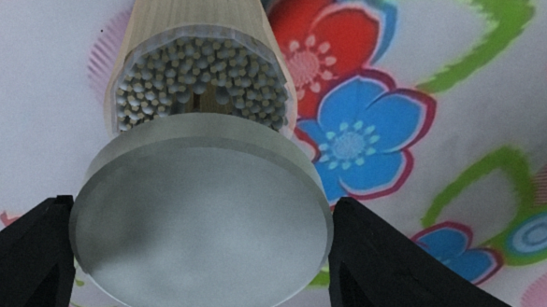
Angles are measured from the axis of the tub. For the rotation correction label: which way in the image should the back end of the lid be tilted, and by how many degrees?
Right, 2°
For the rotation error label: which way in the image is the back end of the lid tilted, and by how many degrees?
Left, 2°
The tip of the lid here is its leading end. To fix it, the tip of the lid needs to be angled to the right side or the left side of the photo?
It needs to be angled to the left side.
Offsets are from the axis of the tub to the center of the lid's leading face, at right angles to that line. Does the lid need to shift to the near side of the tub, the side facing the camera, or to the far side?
near
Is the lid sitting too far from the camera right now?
Yes
